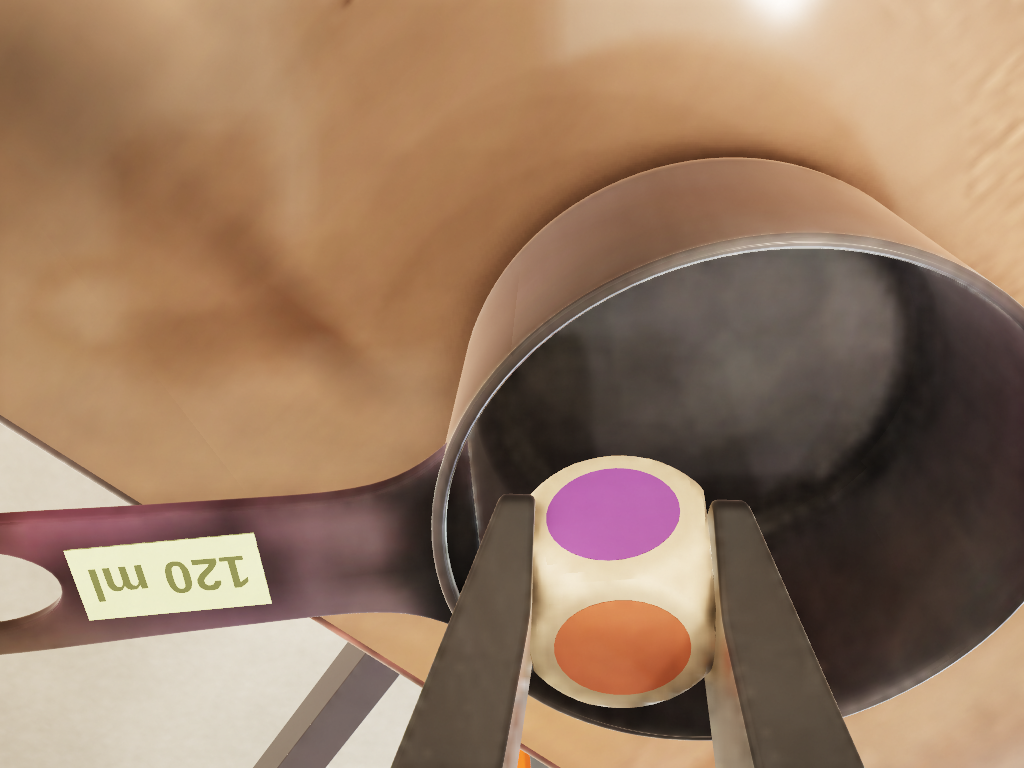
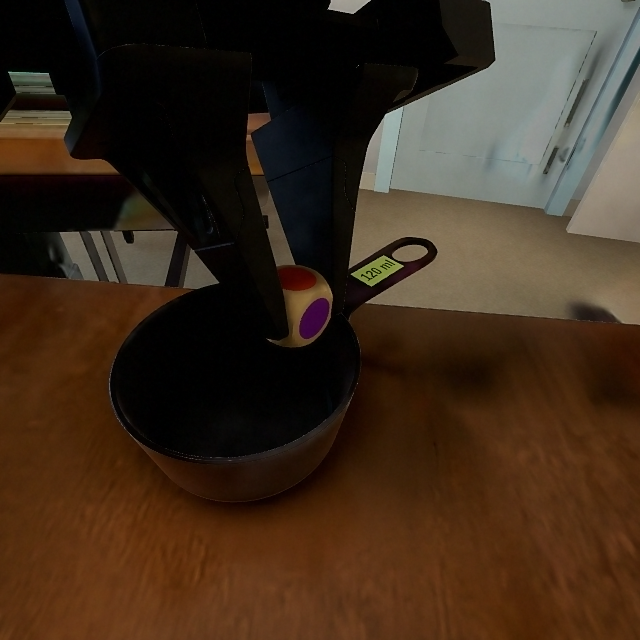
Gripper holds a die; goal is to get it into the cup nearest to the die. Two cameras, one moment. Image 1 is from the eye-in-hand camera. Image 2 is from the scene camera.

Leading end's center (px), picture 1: [617, 518]
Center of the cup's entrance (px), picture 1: [759, 526]
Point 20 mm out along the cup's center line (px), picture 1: [800, 639]
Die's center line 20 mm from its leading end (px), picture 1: [622, 640]
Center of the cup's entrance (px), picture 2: [241, 350]
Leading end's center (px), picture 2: [290, 329]
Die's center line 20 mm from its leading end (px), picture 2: [293, 281]
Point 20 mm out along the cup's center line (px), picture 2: [235, 306]
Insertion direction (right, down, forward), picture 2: [-0.05, 0.74, 0.67]
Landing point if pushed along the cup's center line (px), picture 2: [290, 333]
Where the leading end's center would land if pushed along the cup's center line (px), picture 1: [615, 509]
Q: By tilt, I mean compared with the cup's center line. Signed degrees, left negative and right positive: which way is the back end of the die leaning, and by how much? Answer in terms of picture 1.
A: -6°
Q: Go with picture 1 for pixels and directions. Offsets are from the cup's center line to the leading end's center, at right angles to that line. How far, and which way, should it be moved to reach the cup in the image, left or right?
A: 17 mm right
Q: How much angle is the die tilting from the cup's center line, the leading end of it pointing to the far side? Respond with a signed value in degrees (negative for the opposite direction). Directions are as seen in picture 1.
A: -1
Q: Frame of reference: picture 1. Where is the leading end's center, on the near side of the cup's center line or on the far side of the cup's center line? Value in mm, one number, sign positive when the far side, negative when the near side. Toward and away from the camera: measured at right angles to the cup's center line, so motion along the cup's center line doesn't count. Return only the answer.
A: -9
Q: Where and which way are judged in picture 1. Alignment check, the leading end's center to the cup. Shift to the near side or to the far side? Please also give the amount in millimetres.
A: Far side, 9 mm
